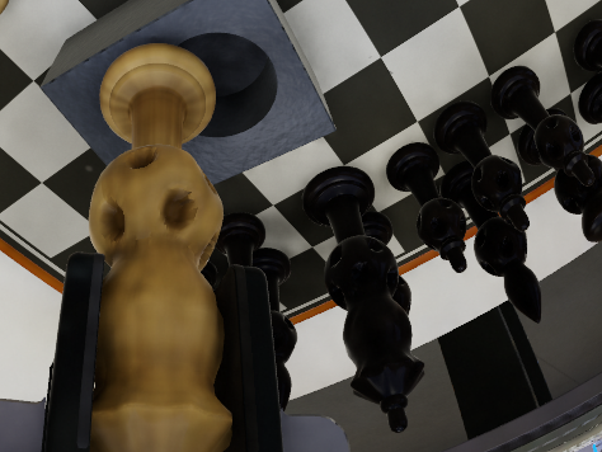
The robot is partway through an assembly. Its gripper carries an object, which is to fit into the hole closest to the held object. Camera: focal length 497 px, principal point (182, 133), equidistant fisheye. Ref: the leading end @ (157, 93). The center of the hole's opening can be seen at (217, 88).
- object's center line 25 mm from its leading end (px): (157, 141)
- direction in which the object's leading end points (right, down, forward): [-0.04, -0.58, 0.82]
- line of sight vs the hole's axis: 30°
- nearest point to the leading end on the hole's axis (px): (217, 95)
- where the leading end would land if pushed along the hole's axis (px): (159, 85)
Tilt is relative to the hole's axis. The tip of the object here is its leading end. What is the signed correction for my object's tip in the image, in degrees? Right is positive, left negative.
4°
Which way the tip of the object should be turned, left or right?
It should be turned to the right.
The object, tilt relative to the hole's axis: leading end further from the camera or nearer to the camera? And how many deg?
1° further
